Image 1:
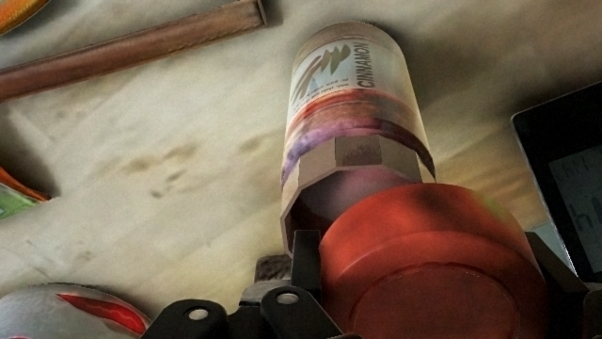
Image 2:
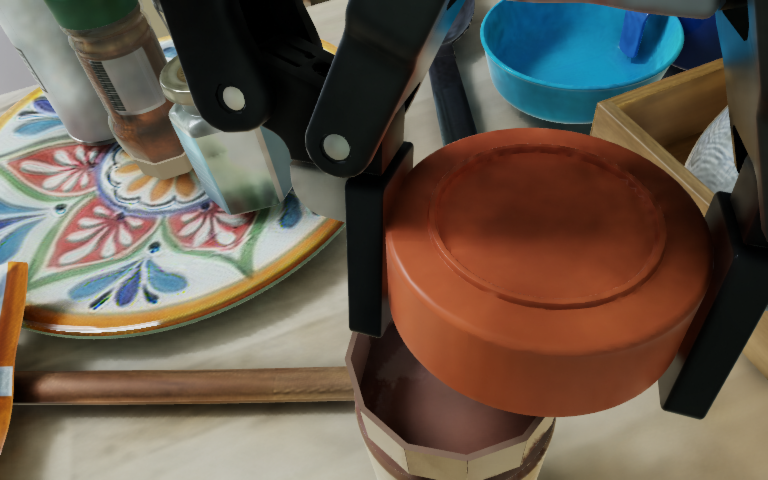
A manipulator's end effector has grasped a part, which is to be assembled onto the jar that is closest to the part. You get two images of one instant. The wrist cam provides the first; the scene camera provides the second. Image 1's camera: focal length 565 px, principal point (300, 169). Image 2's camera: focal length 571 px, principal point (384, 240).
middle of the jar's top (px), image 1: (361, 231)
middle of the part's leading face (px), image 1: (420, 271)
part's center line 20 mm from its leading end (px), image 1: (432, 326)
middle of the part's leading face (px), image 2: (529, 285)
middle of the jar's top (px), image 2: (453, 350)
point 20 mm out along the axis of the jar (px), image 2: (452, 304)
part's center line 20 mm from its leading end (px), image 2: (542, 216)
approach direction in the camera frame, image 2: [0.10, 0.63, 0.77]
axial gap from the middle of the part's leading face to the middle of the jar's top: 23.2 mm
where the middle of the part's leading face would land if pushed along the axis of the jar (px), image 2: (519, 341)
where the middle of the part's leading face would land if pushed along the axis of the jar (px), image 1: (410, 217)
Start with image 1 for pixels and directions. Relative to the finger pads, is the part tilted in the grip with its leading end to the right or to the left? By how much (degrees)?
right, 1 deg
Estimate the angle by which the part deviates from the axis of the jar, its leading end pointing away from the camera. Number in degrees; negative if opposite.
+4
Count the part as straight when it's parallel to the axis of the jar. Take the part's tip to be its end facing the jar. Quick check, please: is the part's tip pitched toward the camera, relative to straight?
No
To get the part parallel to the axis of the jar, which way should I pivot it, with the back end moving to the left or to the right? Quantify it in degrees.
left, 1 deg
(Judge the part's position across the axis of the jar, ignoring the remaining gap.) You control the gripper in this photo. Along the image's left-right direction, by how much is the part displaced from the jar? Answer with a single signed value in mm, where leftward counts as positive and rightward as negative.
-15.4 mm
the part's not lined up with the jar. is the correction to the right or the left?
to the left
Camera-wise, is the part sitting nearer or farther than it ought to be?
nearer
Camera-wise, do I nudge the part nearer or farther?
farther
